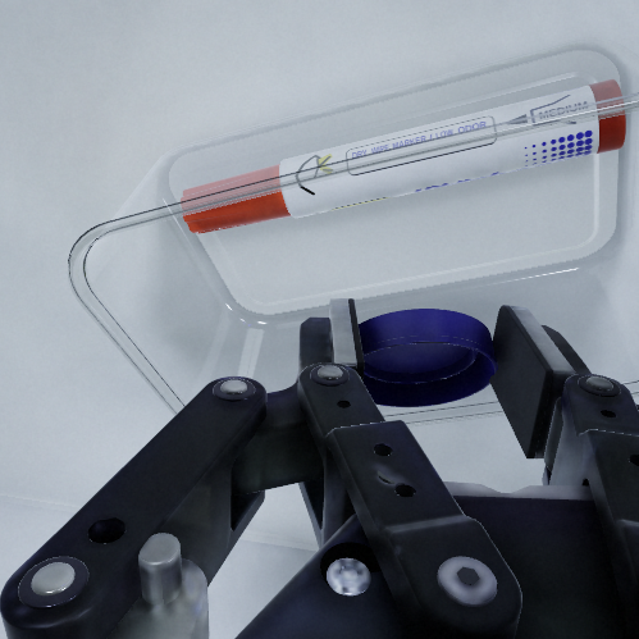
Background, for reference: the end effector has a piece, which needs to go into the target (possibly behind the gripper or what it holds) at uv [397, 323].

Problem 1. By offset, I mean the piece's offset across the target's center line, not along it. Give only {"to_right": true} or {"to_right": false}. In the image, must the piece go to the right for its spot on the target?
{"to_right": false}
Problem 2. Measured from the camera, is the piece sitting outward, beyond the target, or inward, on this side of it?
Inward
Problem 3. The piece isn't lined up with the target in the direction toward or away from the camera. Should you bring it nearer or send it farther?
Farther
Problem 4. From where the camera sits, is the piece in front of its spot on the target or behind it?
in front
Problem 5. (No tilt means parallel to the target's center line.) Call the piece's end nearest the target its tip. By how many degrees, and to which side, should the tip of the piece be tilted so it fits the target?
2° to the right
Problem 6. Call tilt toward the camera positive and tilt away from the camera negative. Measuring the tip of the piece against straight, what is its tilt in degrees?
+13°
